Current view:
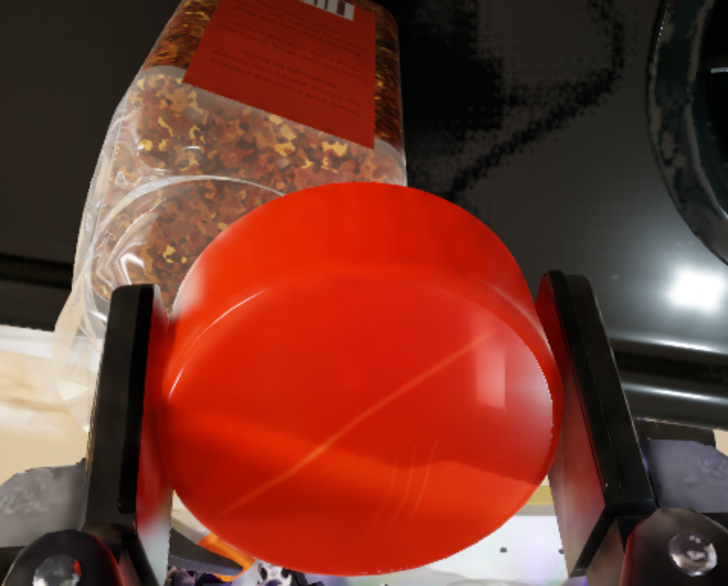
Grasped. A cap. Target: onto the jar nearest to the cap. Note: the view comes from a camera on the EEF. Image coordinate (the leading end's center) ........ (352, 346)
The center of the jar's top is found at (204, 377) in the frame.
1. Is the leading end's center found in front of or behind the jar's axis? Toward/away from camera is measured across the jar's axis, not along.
in front
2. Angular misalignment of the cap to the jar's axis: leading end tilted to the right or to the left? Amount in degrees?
left, 5°
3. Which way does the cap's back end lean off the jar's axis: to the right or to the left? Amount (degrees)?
right, 5°
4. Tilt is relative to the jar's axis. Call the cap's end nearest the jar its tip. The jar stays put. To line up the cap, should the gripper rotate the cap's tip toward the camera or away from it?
Rotate the tip 2° toward the camera.
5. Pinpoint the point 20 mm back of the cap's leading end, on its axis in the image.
(363, 433)
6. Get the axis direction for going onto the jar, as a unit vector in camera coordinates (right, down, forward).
[0.03, -0.55, 0.83]
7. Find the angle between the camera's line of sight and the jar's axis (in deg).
40°
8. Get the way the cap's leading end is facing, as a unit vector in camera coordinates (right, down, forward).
[-0.06, -0.54, 0.84]
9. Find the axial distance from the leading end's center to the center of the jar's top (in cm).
0.45 cm
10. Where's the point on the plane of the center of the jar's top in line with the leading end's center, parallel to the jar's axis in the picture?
(352, 329)
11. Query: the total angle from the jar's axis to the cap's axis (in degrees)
5°
